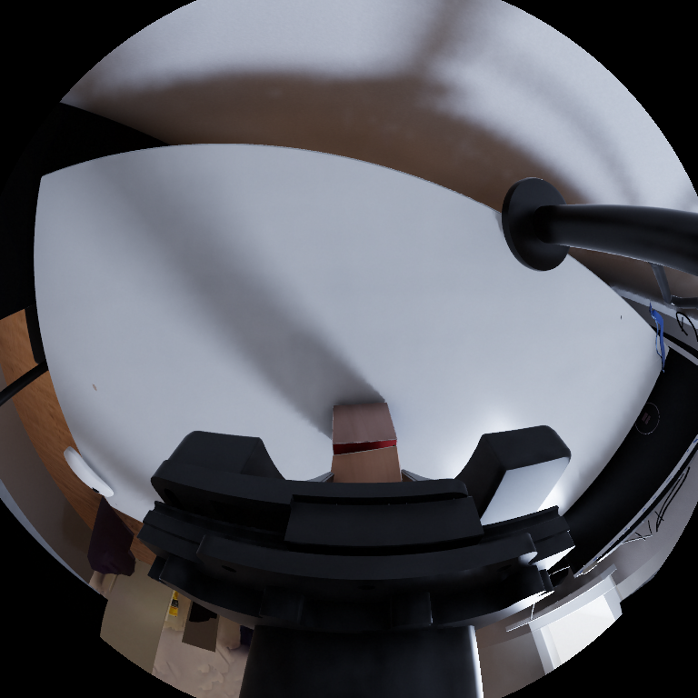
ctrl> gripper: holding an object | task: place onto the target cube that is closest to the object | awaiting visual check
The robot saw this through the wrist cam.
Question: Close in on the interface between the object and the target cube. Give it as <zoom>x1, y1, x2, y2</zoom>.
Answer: <zoom>320, 410, 440, 530</zoom>
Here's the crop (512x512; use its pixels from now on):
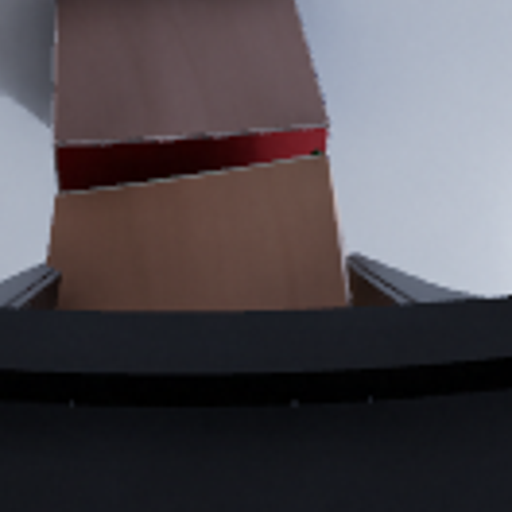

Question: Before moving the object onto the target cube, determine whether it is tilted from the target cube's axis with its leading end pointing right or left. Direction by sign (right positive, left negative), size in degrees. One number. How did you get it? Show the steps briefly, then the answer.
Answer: Leading end at (215, 256)
10 mm back along its center line: (215, 307)
If it were straight, that would be at (222, 307)
The difference has a component of 6.2 px left
At about 7.06 px/mm, that's 6.2 / 7.06 = 0.9 mm
Its rear end leans asin(0.9 / 10) = 5° that way, so its leading end points right
Answer: +5

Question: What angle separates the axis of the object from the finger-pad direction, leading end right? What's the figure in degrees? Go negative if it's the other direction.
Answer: 0

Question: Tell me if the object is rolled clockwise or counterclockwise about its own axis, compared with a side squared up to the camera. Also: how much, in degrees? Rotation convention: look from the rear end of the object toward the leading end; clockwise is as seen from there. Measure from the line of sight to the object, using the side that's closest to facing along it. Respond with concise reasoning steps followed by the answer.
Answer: Across its leading end, its midline runs from (89, 272) to (344, 235)
Square to the camera, that would run from (85, 257) to (345, 250)
So it's rolled about 10° counterclockwise
Answer: Counterclockwise, 10 degrees

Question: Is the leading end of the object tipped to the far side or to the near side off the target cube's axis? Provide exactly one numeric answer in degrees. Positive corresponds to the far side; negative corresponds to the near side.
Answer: +1

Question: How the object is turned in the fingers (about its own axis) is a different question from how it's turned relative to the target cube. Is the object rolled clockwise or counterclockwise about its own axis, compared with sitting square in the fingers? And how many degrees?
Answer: Counterclockwise, 12 degrees

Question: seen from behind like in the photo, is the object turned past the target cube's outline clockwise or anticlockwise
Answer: anticlockwise

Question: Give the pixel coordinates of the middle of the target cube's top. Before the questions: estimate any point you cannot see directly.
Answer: (193, 229)

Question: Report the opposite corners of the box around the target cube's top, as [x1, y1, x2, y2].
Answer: [50, 123, 333, 315]

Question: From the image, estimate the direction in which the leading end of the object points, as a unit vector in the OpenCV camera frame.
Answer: [0.05, -0.39, 0.92]

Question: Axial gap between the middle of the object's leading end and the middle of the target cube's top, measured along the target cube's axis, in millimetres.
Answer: 6.3 mm

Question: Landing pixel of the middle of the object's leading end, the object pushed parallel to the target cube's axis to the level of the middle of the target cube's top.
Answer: (211, 226)
